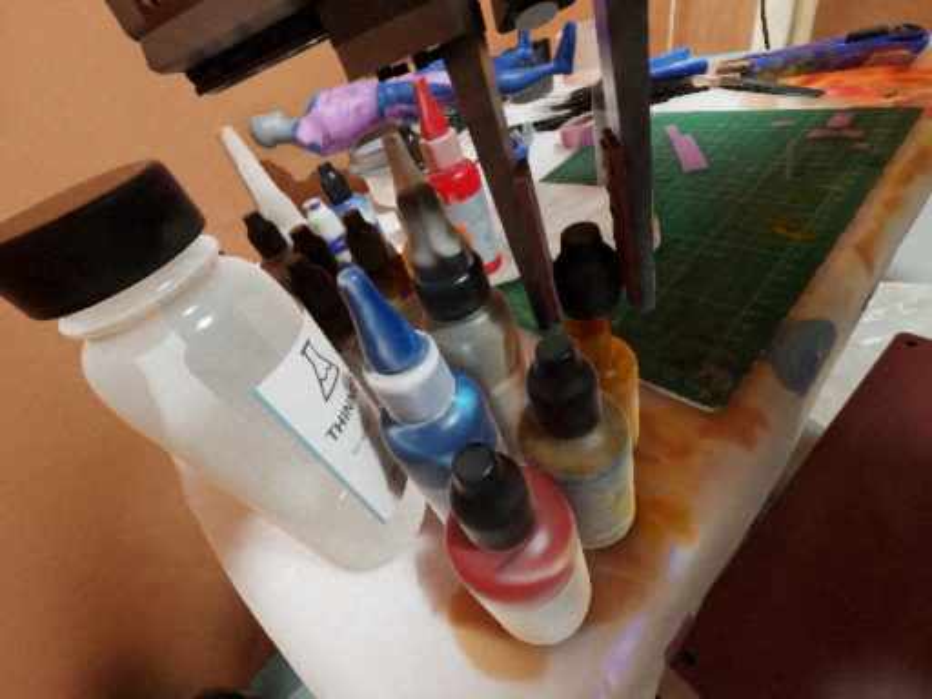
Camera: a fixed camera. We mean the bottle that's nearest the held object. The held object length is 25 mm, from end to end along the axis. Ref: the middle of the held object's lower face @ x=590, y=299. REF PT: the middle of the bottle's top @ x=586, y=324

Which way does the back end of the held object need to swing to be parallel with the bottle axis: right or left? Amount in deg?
right, 3°

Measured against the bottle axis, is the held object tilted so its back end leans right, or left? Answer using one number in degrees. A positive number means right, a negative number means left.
-3

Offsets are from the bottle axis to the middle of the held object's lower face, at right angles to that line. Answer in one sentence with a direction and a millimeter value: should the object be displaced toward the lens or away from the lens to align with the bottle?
It should be displaced 1.3 mm away from the lens.

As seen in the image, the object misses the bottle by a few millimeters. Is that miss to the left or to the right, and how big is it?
To the right, 2.0 mm

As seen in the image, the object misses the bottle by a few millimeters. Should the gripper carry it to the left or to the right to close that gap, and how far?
To the left, 2.0 mm
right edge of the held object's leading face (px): x=623, y=293
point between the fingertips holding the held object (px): x=590, y=298
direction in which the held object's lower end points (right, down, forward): [0.34, 0.66, 0.67]
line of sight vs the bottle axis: 47°
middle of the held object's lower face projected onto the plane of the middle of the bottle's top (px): x=593, y=326
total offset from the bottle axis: 0.24 cm
